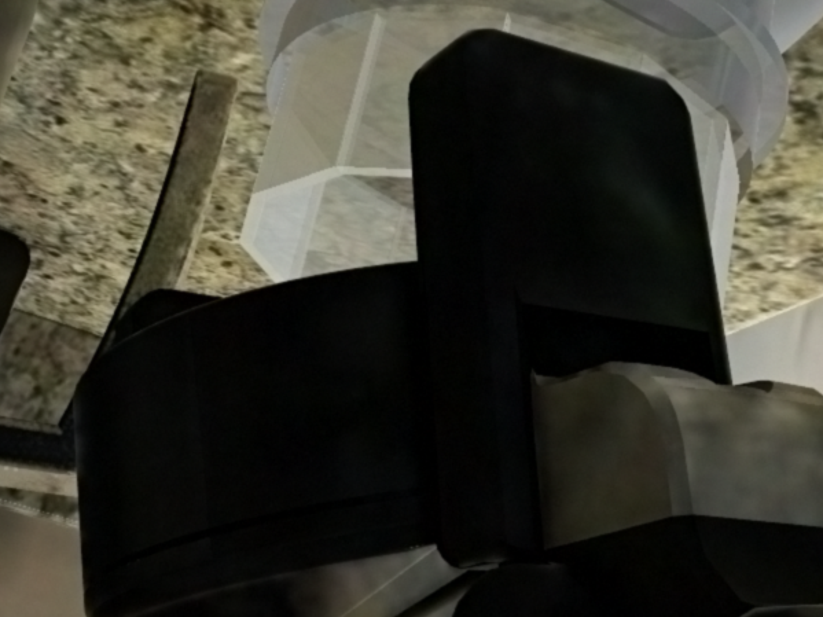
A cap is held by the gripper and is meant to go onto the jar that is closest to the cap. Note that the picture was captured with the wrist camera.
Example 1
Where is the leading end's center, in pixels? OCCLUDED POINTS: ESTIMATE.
(377, 368)

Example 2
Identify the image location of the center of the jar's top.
(474, 285)

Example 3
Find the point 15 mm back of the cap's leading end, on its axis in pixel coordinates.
(401, 535)

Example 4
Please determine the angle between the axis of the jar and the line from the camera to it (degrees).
68

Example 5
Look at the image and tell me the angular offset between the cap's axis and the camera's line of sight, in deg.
73

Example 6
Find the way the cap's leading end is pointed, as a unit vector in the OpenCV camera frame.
[-0.14, -0.92, 0.37]

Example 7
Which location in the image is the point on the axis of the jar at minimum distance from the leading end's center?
(449, 405)

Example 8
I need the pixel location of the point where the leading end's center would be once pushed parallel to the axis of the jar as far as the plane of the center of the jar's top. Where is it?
(406, 243)

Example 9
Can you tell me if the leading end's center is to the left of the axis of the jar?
yes

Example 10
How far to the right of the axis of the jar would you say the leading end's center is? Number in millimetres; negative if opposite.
-7.2

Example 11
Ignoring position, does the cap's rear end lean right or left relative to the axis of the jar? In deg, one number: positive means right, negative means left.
+21

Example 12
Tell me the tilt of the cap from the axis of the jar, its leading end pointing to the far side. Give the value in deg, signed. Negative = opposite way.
-1

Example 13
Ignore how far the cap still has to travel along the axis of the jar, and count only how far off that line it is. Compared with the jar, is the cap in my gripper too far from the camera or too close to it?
It's too close to the camera.

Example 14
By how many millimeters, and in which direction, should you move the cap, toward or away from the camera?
6.2 mm away from the camera
